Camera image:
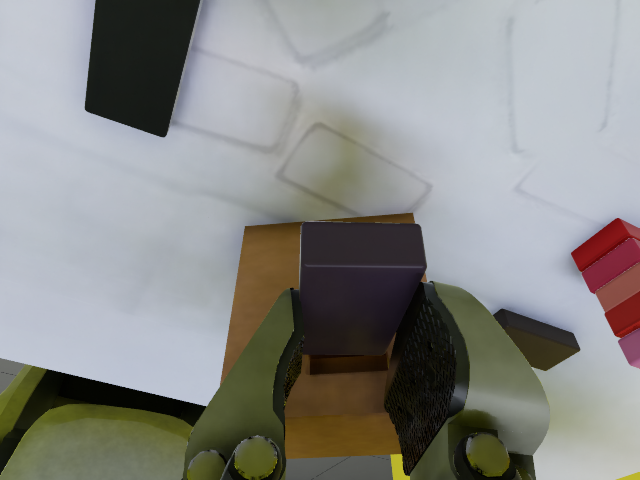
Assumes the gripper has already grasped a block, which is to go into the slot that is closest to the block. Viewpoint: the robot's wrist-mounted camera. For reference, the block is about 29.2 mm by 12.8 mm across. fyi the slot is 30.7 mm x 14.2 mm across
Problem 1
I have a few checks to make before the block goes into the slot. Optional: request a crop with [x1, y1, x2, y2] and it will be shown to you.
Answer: [150, 100, 530, 480]
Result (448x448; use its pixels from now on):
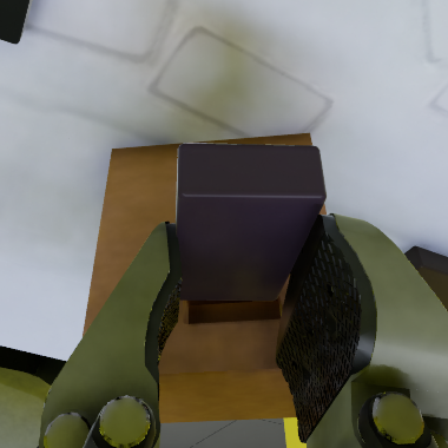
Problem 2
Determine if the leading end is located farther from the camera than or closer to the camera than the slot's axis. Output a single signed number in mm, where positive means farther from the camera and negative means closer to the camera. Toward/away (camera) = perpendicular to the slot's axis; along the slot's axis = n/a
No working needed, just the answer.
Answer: -3.8
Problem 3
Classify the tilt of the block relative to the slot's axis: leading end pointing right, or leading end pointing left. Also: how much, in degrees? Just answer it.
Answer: left, 8°
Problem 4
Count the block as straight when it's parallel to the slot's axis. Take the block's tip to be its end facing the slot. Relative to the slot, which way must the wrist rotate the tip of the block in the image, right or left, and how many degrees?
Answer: Right, 8 degrees
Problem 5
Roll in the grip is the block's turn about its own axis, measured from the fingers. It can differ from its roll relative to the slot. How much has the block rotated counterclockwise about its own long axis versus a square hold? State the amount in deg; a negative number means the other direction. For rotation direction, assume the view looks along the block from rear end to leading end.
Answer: +2
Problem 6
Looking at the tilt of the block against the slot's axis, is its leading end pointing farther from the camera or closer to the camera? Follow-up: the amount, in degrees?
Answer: farther, 12°
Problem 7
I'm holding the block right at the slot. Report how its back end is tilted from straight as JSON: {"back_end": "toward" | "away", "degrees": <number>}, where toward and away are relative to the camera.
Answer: {"back_end": "toward", "degrees": 12}
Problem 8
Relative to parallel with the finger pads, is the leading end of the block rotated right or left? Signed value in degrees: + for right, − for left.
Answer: 0
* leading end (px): [224, 280]
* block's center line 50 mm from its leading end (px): [245, 192]
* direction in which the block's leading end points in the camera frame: [-0.05, 0.54, 0.84]
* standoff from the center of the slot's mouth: 18.0 mm
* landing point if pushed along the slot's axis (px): [229, 312]
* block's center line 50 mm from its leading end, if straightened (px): [207, 156]
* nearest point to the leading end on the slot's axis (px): [227, 268]
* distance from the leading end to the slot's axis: 4.0 mm
